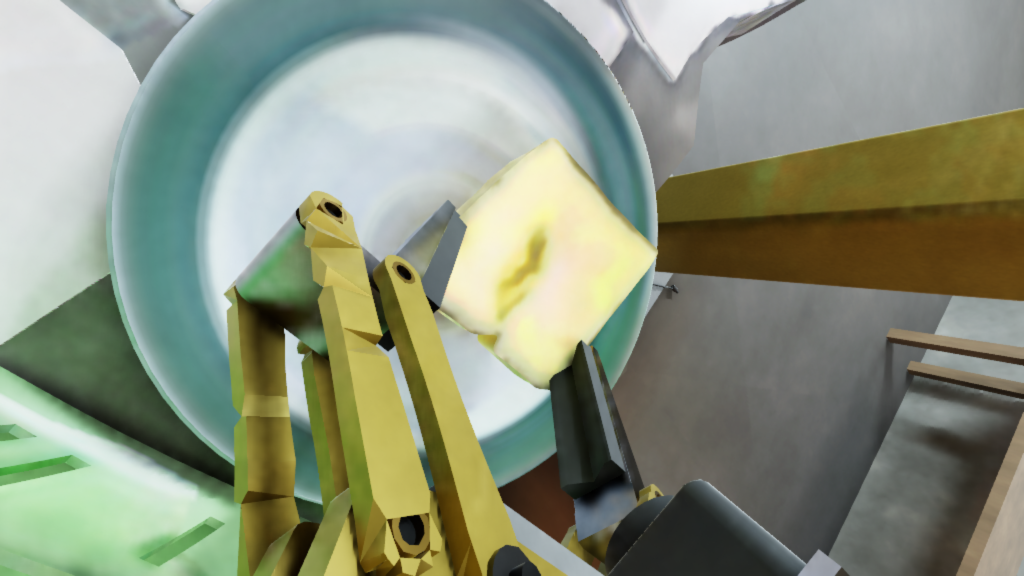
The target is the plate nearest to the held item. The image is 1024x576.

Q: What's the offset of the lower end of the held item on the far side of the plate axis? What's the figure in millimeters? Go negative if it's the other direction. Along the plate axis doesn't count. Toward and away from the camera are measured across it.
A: 17.6
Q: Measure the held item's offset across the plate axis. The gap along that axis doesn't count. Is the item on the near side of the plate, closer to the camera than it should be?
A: No
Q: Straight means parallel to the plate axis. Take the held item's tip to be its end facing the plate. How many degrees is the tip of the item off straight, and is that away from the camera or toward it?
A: 2°, away from the camera
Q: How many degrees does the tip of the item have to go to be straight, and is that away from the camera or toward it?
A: 2°, toward the camera
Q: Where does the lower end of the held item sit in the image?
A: (527, 264)
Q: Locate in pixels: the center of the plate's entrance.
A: (473, 266)
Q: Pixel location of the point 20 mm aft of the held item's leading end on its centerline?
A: (546, 266)
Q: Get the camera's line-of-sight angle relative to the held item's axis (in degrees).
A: 24 degrees
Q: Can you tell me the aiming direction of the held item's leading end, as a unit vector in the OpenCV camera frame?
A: [-0.38, -0.10, 0.92]
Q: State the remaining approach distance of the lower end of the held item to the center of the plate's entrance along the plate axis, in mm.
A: 23.4 mm
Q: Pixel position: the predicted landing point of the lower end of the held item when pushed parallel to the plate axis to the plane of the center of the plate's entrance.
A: (506, 262)
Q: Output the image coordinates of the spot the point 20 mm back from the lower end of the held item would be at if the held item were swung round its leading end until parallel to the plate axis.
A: (548, 266)
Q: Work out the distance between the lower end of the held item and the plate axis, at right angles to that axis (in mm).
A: 18.1 mm
